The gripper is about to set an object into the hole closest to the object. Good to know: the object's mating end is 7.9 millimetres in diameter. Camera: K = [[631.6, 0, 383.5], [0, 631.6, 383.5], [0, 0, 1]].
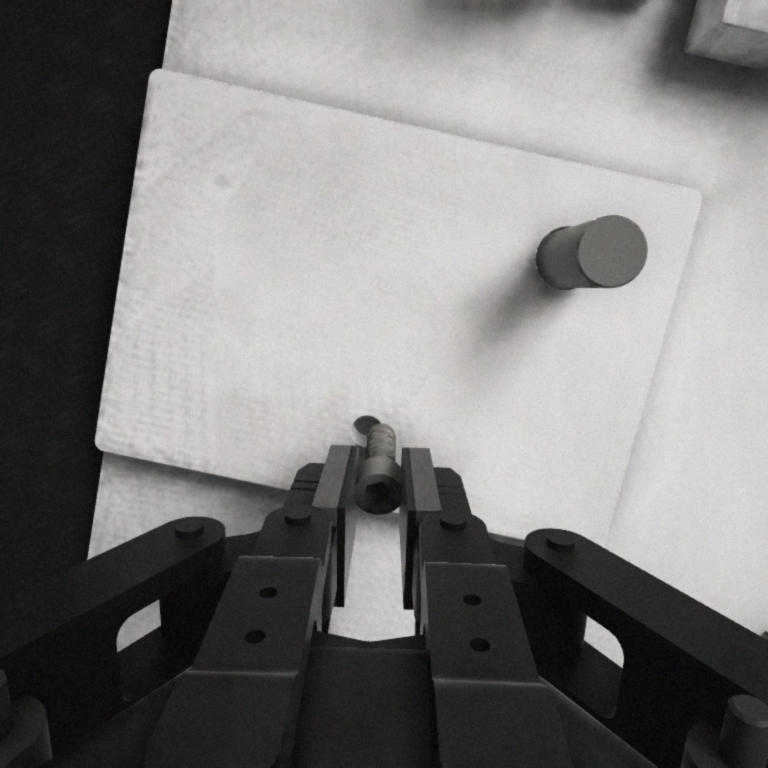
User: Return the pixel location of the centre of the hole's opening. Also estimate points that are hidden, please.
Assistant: (366, 431)
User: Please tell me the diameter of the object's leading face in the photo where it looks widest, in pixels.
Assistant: 28
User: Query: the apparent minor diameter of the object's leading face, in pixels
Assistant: 24
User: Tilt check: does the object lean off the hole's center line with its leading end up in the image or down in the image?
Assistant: Up
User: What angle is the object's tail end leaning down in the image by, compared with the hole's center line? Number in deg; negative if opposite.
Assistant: 17.2
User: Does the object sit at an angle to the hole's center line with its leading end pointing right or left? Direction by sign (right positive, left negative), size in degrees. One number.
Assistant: 0.9
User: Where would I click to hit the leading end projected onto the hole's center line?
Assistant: (366, 433)
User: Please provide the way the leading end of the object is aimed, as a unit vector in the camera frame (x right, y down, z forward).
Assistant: [0.03, -0.44, 0.90]
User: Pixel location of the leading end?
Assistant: (381, 435)
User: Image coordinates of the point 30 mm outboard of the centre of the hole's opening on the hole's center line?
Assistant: (362, 460)
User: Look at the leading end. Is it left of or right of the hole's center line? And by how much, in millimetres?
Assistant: 4.3 mm right
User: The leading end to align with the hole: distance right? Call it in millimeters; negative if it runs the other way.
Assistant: -4.3
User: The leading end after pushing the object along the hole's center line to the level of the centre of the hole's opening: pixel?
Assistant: (381, 433)
